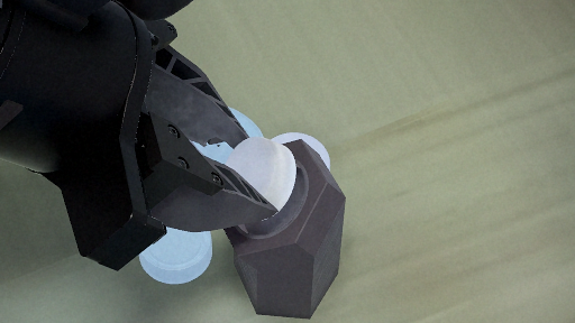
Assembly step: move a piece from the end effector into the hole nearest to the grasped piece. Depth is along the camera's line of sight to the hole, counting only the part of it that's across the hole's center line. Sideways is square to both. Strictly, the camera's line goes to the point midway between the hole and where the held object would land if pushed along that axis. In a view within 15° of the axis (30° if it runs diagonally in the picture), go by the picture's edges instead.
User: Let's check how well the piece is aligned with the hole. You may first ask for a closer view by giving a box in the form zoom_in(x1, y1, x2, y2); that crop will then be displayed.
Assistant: zoom_in(190, 80, 370, 260)
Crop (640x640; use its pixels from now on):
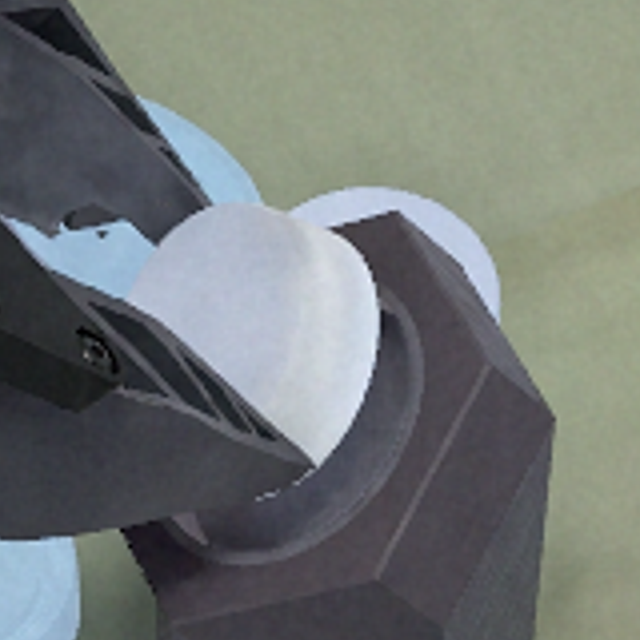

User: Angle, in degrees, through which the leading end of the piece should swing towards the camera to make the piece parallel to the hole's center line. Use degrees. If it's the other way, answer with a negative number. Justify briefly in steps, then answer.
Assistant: If it were straight, the piece would be seen about 43° from end-on
It's seen about 50° from end-on
Its tail end leans 50 - 43 = 7° away from the camera, so its leading end points towards the camera
Final answer: -7

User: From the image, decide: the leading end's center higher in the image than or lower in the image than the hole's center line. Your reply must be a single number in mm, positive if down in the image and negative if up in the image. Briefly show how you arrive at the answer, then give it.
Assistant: Leading end at (279, 363), hole at (281, 414)
Gap along the axis ≈ 5.0 mm
Pushed straight in, it lands at (303, 382)
Its miss has a component of 38.2 px up in the image
Scale that way ≈ 8.71 px/mm
Offset = 38.2 / 8.71 = 4.4 mm
Final answer: -4.4

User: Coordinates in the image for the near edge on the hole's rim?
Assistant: (371, 484)

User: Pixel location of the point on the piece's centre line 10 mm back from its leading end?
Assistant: (216, 338)

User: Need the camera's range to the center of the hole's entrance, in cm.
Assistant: 60.1 cm

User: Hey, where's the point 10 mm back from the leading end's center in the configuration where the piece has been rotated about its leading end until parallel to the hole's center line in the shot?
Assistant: (231, 326)
